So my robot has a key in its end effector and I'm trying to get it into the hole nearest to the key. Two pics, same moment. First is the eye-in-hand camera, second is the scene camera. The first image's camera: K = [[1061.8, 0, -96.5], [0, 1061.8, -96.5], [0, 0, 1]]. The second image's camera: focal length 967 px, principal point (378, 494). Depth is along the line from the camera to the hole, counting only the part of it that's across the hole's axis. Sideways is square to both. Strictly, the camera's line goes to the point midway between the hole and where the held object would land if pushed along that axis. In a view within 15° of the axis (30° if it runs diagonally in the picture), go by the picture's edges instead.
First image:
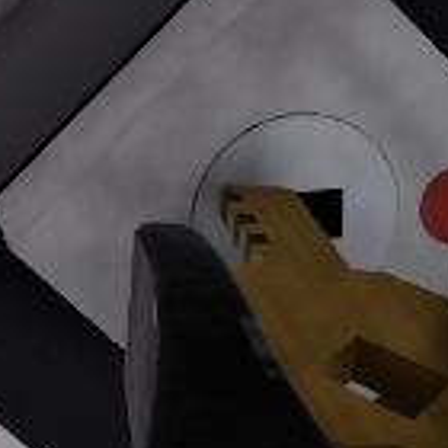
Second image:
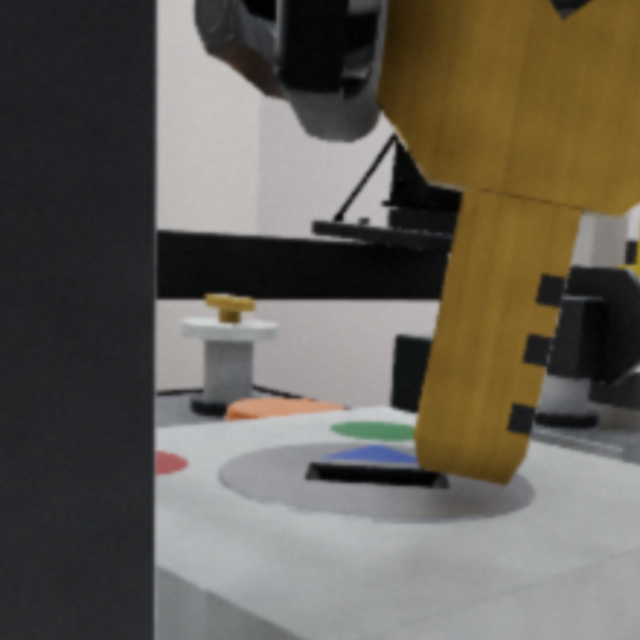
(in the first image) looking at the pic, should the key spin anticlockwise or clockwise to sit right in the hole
anticlockwise
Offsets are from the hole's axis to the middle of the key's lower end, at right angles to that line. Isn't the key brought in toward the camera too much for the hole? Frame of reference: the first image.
Yes
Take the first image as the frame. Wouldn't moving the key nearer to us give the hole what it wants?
No
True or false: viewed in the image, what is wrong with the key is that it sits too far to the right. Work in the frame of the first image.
False
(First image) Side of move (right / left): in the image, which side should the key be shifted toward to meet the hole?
Right
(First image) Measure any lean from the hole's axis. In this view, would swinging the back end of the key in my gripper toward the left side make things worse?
Yes
